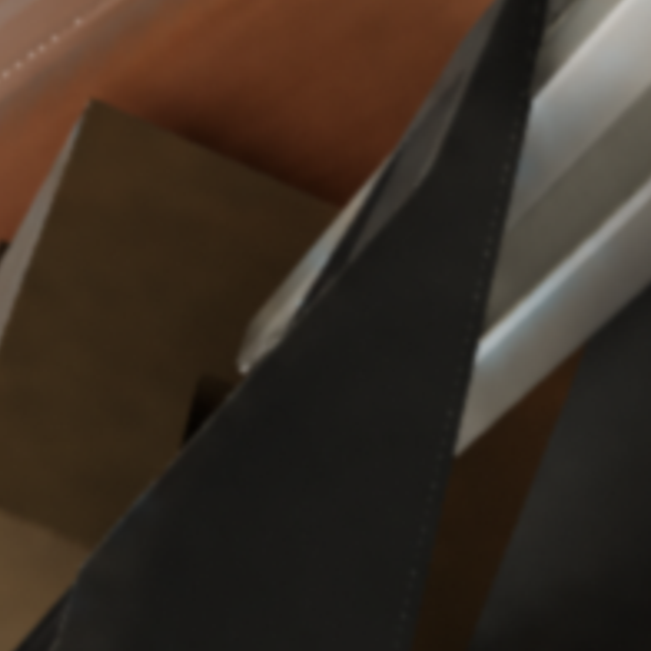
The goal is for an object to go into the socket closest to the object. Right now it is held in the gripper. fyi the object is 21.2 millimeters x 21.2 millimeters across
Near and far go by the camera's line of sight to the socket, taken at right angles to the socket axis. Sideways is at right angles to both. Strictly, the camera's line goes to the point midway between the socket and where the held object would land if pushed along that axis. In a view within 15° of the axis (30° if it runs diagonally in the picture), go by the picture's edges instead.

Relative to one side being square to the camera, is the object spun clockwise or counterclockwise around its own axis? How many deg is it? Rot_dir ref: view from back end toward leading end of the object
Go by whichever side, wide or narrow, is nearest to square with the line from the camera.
Counterclockwise, 24 degrees
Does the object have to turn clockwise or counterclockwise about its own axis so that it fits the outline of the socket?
Counterclockwise
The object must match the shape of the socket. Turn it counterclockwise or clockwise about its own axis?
Counterclockwise
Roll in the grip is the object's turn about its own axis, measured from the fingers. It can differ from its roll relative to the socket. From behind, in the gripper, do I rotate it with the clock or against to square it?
against
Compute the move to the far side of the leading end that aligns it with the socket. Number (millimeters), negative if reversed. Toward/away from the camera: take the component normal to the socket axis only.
-3
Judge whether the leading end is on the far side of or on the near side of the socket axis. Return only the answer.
Far side
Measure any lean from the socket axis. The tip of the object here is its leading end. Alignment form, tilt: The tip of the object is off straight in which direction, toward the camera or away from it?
The tip is off straight by 6° away from the camera.
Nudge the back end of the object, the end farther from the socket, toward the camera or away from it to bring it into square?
Away from it
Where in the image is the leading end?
(307, 425)
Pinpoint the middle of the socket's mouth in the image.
(266, 478)
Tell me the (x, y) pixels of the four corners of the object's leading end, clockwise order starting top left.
(251, 316), (404, 389), (367, 541), (202, 464)
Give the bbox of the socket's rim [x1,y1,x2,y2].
[161, 370, 361, 592]
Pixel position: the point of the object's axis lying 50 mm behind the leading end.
(516, 209)
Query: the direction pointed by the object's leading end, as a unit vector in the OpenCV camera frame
[-0.43, 0.58, 0.69]
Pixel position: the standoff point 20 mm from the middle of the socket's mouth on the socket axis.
(339, 386)
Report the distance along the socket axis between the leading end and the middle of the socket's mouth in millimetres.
8 mm
